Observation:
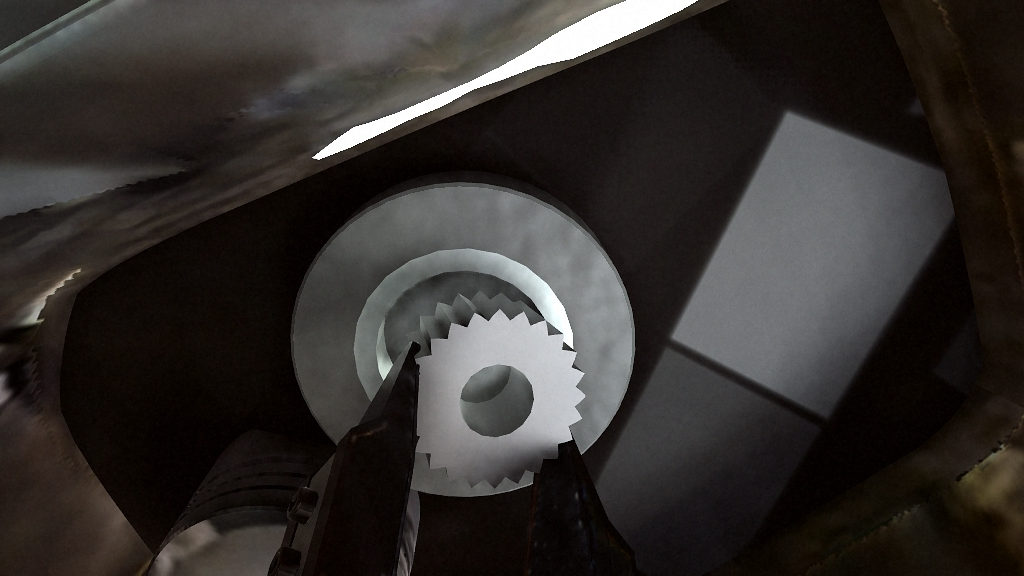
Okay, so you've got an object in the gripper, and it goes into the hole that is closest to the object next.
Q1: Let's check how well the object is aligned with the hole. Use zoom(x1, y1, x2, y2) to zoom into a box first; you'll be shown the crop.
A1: zoom(310, 100, 730, 520)
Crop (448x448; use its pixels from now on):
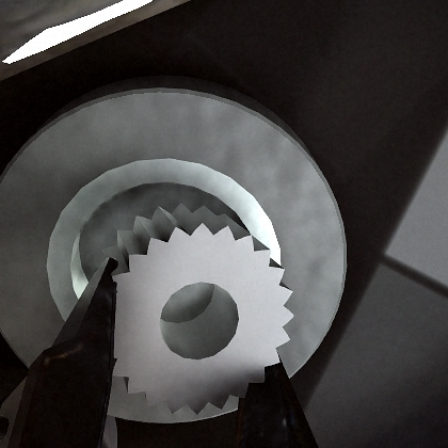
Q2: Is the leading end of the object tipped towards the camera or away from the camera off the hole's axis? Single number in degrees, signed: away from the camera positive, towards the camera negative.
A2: 9
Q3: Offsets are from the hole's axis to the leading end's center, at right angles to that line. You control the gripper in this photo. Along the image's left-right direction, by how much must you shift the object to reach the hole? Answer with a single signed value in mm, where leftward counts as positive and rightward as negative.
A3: +3.6 mm
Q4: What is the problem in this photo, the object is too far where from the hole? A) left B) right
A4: B
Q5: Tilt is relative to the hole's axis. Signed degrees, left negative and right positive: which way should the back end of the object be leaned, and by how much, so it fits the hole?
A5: -11°
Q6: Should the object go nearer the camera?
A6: Yes
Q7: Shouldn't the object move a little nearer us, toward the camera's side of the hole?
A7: Yes
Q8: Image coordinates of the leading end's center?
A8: [179, 289]
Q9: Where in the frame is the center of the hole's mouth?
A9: [164, 271]
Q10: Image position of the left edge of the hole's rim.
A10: [70, 265]
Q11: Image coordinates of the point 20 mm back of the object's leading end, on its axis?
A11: [199, 320]
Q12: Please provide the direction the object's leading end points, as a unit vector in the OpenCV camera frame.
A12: [-0.24, -0.18, 0.95]
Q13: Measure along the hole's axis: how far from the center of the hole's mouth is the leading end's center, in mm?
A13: 6.9 mm
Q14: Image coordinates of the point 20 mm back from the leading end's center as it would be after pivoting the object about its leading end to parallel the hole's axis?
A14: [177, 335]
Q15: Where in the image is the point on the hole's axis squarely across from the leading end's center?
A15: [163, 284]
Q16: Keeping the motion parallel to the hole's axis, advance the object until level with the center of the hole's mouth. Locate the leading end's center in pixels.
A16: [180, 276]
